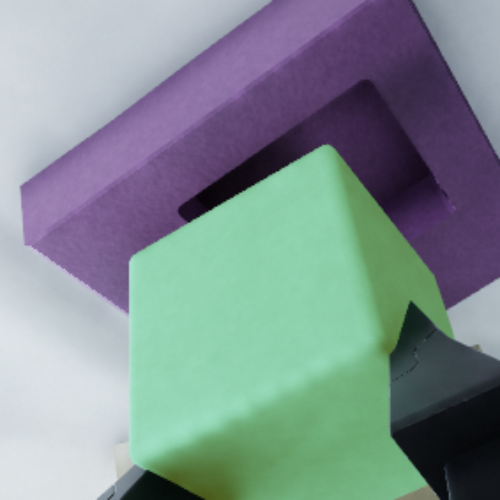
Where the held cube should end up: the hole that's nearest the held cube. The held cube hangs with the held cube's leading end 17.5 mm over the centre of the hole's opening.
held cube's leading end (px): (289, 265)
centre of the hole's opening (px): (325, 210)
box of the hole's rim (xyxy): [173, 75, 457, 316]
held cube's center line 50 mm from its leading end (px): (317, 424)
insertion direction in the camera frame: [-0.29, -0.70, 0.65]
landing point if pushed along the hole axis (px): (272, 223)
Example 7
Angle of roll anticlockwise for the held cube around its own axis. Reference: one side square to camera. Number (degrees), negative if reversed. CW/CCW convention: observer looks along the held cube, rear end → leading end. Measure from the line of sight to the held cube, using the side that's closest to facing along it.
26
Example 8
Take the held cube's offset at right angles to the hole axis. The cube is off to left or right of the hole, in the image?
Left
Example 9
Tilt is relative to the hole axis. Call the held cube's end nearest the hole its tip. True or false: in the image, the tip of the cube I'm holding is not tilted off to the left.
True
